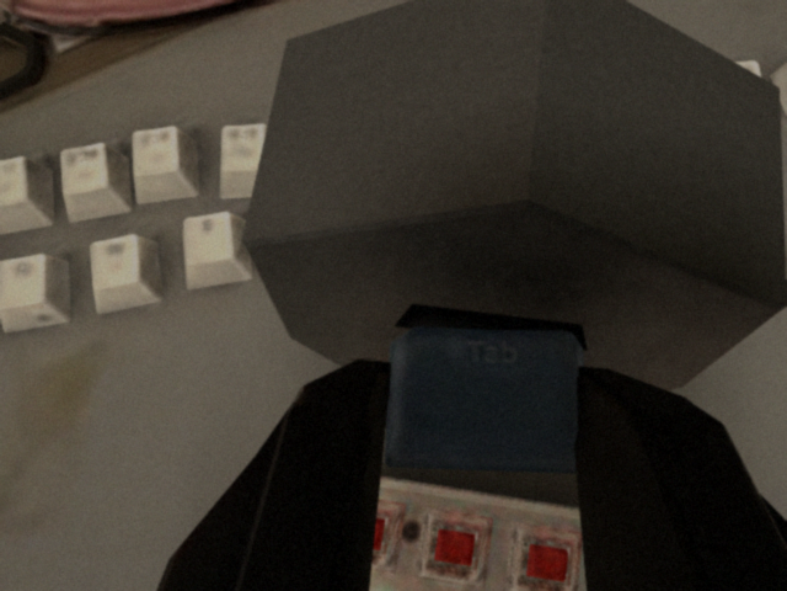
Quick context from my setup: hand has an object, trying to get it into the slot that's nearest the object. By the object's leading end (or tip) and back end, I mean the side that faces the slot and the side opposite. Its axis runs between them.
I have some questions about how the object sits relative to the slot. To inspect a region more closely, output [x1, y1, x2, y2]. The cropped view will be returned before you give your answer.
[230, 111, 710, 591]
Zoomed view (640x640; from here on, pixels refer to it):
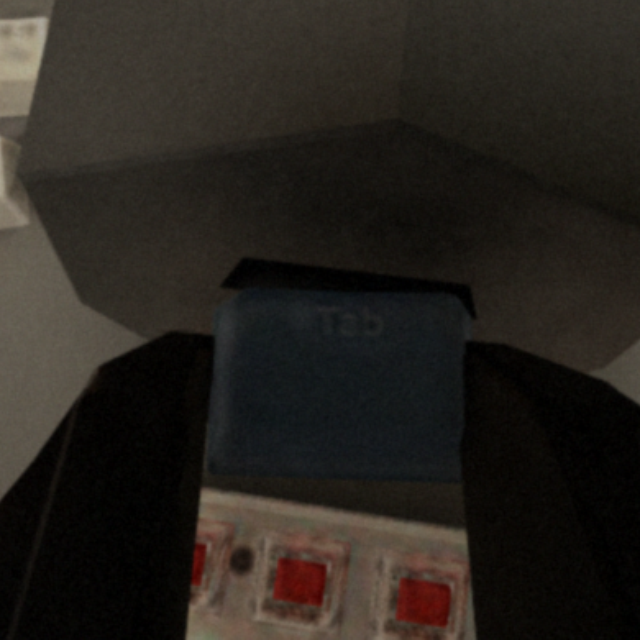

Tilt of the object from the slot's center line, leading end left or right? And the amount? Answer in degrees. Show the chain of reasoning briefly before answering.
Leading end at [345, 296]
10 mm back along its center line: [345, 390]
If it were straight, that would be at [335, 390]
The difference has a component of 10.1 px right
At about 9.99 px/mm, that's 10.1 / 9.99 = 1.0 mm
Its back end leans asin(1.0 / 10) = 6° that way, so its leading end points left
Final answer: Left, 6°

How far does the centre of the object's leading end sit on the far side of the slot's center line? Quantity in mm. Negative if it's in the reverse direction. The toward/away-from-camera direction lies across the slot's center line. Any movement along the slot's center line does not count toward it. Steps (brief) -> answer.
Leading end at [345, 296], slot at [350, 287]
Gap along the axis ≈ 3.2 mm
Pushed straight in, it lands at [348, 267]
Its miss has a component of 19.8 px toward the camera
Scale that way ≈ 3.06 px/mm
Offset = 19.8 / 3.06 = 6.5 mm
Final answer: -6.5

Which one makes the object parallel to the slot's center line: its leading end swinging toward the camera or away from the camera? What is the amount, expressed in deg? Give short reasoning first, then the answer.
Leading end at [345, 296]
10 mm back along its center line: [345, 390]
If it were straight, that would be at [335, 390]
The difference has a component of 0.0 px toward the camera
At about 2.3 px/mm, that's 0.0 / 2.3 = 0.0 mm
Its back end leans asin(0.0 / 10) = 0° that way
Final answer: 0°
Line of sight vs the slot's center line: 71°
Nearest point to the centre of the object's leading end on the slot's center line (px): [348, 315]
